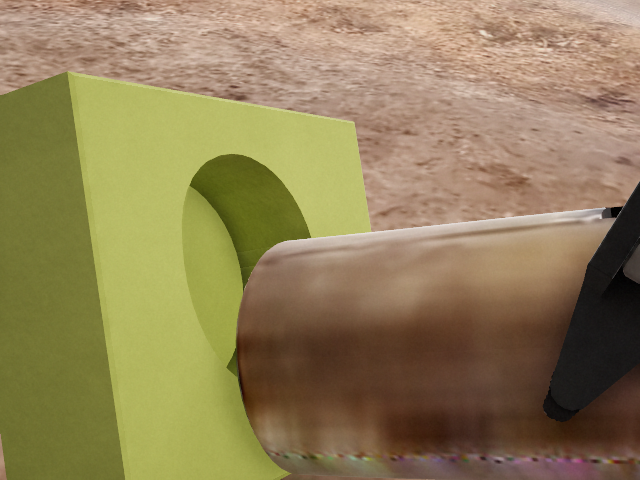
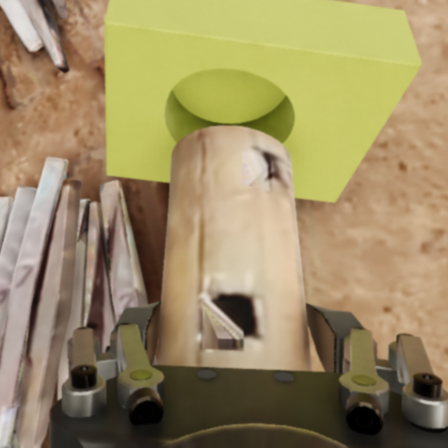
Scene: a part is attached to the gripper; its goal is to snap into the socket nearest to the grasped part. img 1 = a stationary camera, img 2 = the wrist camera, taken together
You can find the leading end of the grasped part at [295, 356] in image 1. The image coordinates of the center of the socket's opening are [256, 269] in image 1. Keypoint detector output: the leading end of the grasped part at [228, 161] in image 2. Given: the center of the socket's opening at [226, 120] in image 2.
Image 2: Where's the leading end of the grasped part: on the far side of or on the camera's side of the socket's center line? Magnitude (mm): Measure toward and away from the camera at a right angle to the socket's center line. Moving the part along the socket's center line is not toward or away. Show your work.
Image 2: leading end at [228, 161], socket at [226, 120]
Image 1: leading end at [295, 356], socket at [256, 269]
Let g be the gap along the axis, d the offset away from image 2's camera, and s the offset to the right in image 2
s ≈ 1.4 mm
In image 2 it looks 21.6 mm out along the axis: 0.72 g + 0.69 d = 21.6
In image 1 it looks 25.9 mm across the axis (down is positive): 0.99 d - 0.15 s = 25.9
Solving: g = 4.7 mm, d = 26.4 mm
Answer: 26.4 mm to the far side

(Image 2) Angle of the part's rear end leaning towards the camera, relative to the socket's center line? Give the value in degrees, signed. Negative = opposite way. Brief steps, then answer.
If it were straight, the part would be seen about 51° from end-on
It's seen about 55° from end-on
Its rear end leans 55 - 51 = 4° away from the camera, so its leading end points towards the camera
Answer: -4
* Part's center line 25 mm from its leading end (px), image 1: [375, 354]
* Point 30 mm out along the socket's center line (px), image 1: [349, 254]
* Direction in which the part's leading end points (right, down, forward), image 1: [-0.87, 0.09, 0.48]
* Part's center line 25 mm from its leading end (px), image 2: [228, 202]
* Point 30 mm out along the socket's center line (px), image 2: [225, 168]
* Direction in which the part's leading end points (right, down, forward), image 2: [0.04, -0.83, 0.55]
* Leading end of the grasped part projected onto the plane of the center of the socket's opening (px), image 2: [228, 155]
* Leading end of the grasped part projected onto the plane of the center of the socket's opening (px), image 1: [281, 357]

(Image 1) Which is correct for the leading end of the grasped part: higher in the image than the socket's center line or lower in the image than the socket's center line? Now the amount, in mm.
25.5 mm lower

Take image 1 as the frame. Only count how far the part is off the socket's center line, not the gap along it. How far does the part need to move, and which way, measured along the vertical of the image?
25.5 mm toward the top

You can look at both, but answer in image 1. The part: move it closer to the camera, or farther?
Closer
